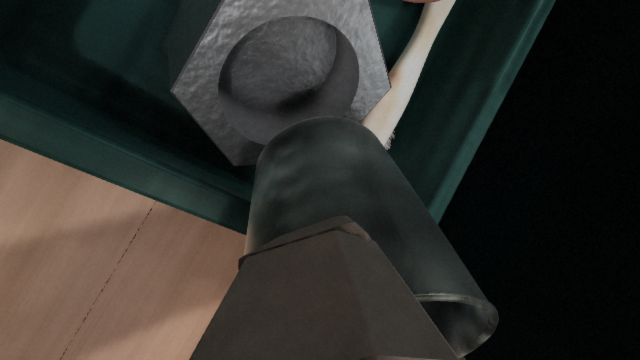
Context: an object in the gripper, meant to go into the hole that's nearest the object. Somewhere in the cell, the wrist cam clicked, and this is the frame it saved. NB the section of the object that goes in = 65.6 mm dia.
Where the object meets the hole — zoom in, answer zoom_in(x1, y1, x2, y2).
zoom_in(90, 0, 440, 350)
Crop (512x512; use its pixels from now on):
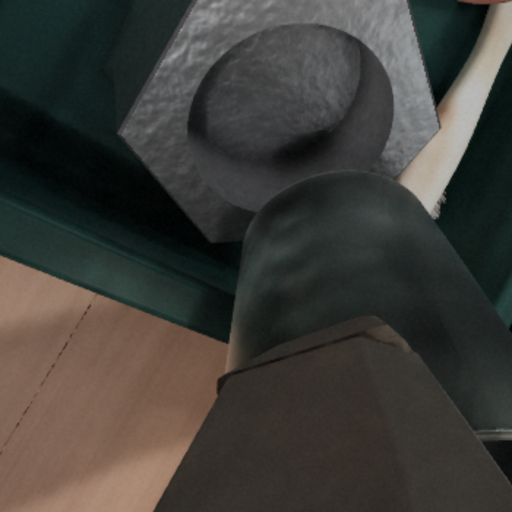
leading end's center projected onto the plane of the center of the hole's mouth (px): [307, 177]
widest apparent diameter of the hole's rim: 213 px
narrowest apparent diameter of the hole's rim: 183 px
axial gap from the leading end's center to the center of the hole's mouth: 32 mm
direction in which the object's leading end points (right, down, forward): [-0.17, -0.73, 0.66]
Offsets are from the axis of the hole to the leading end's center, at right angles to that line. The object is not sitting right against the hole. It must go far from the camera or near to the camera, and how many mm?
Near to the camera, by 19 mm.
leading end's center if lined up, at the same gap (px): [324, 195]
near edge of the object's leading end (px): [305, 174]
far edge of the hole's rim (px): [326, 203]
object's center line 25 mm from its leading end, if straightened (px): [362, 304]
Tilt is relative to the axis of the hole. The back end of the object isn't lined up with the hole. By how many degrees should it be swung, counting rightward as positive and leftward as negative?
+7°
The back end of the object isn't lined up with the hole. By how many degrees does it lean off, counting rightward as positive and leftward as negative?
-7°
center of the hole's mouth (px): [295, 131]
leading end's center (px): [335, 241]
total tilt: 7°
